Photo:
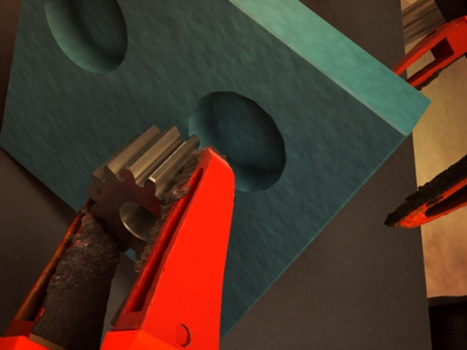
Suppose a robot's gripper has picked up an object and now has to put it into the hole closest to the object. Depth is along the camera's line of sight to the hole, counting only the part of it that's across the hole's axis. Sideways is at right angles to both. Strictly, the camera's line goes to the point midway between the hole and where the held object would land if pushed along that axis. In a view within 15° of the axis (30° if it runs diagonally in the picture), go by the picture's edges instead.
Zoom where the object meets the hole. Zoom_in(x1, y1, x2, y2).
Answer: zoom_in(80, 0, 340, 260)
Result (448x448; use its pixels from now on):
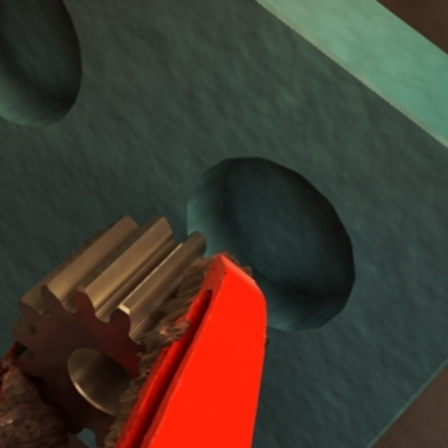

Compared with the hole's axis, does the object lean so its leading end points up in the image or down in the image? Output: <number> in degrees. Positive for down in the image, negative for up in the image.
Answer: -5

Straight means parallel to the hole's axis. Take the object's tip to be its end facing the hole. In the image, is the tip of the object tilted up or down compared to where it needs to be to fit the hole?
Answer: up

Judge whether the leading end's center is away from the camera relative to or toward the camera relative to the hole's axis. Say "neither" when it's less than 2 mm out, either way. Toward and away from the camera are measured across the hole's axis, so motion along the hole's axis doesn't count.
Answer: neither

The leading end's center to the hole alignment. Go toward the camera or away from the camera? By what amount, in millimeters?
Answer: 1.5 mm toward

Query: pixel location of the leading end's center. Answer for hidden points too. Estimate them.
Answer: (176, 305)

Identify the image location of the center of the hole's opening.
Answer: (267, 247)

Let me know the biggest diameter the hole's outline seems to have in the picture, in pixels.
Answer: 195

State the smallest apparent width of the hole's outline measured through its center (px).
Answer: 143

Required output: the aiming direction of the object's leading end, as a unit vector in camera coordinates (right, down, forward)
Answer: [0.46, -0.56, 0.69]

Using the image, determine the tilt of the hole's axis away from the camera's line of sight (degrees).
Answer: 43

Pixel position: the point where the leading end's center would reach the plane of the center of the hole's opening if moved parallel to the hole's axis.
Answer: (253, 238)
